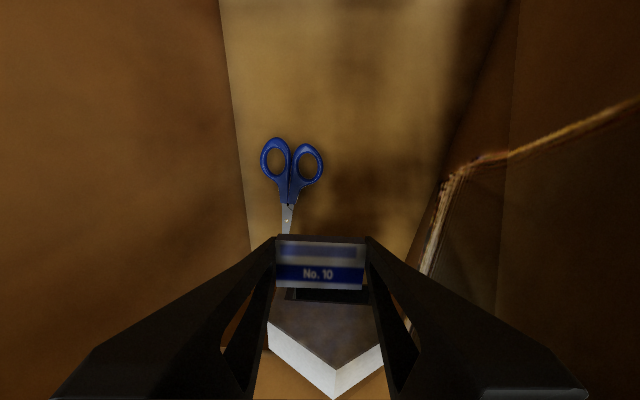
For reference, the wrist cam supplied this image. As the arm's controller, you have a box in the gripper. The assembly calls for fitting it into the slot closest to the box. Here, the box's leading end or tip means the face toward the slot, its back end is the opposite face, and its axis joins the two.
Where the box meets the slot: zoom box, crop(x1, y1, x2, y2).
crop(210, 200, 400, 390)
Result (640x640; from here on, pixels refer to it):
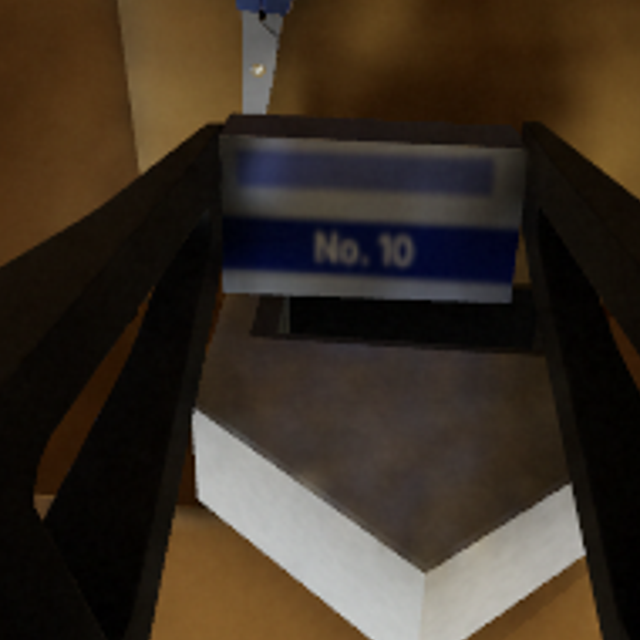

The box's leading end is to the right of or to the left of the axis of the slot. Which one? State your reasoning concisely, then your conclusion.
Leading end at (367, 278), slot at (415, 311)
Gap along the axis ≈ 13.1 mm
Pushed straight in, it lands at (364, 334)
Its miss has a component of 49.3 px left
Scale that way ≈ 5.29 px/mm
Offset = 49.3 / 5.29 = 9.3 mm
Final answer: left

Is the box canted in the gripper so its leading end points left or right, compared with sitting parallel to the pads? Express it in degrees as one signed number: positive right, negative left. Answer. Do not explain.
-3

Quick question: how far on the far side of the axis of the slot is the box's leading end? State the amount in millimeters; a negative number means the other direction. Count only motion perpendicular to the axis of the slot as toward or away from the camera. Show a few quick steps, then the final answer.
Leading end at (367, 278), slot at (415, 311)
Gap along the axis ≈ 13.1 mm
Pushed straight in, it lands at (364, 334)
Its miss has a component of 28.1 px to the near side
Scale that way ≈ 4.26 px/mm
Offset = 28.1 / 4.26 = 6.6 mm
Final answer: -6.6

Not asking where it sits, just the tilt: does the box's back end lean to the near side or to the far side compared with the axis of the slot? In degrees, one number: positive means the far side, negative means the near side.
+14

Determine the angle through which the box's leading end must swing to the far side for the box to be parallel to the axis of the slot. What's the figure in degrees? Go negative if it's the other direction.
+14

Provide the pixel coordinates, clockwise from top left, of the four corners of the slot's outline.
(288, 276), (540, 289), (557, 350), (276, 334)

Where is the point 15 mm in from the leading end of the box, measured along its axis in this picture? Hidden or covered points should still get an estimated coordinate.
(370, 198)

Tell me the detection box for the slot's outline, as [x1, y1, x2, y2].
[276, 276, 557, 350]

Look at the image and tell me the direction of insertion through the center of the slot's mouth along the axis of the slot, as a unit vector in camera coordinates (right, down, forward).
[-0.04, 0.94, 0.35]

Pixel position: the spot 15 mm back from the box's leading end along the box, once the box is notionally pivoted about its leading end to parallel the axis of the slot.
(370, 209)
